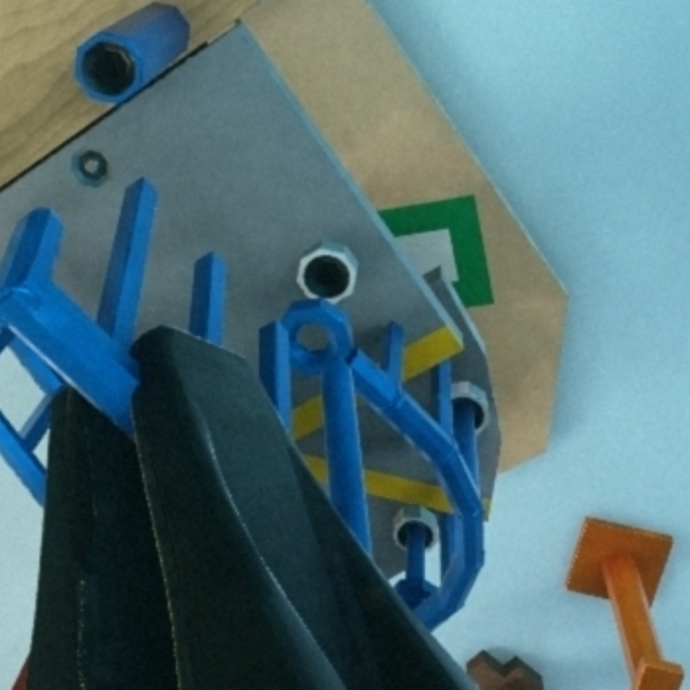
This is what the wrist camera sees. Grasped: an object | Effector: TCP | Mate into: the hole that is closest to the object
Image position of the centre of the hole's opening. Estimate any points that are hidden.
(311, 342)
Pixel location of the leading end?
(334, 359)
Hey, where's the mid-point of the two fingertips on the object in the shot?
(157, 384)
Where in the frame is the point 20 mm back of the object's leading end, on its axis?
(341, 435)
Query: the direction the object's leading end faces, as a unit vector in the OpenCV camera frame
[0.02, -0.50, 0.87]
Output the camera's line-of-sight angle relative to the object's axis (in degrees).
41
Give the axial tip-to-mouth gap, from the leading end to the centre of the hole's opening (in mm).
19.4
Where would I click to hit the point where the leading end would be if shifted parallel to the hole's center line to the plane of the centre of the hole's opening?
(342, 316)
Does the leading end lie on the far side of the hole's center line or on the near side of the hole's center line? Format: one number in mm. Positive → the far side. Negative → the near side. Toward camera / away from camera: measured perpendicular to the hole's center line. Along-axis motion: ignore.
-7.4
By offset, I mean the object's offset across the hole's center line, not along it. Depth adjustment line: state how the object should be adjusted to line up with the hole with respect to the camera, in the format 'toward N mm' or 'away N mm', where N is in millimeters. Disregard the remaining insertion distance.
away 7.4 mm
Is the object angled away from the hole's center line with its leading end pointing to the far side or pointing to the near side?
near side
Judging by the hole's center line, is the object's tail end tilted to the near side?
no
